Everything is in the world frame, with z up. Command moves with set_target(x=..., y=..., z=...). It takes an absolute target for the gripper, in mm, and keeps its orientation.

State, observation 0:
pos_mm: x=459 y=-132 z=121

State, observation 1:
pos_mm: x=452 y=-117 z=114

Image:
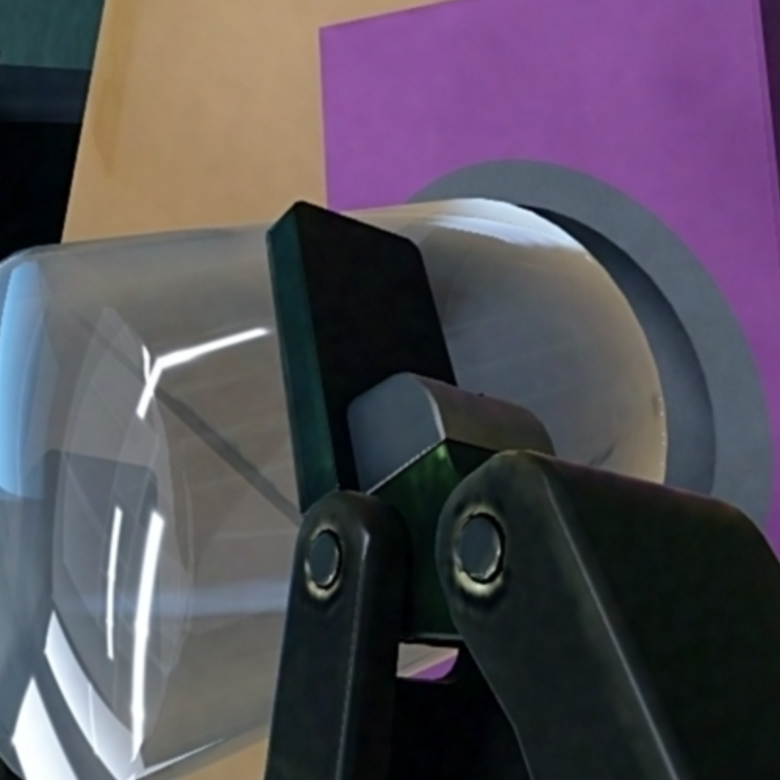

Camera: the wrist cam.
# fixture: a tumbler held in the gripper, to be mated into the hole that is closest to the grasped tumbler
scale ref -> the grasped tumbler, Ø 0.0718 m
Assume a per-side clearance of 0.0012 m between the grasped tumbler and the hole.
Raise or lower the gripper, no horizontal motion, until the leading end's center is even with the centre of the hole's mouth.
set_target(x=452, y=-117, z=102)
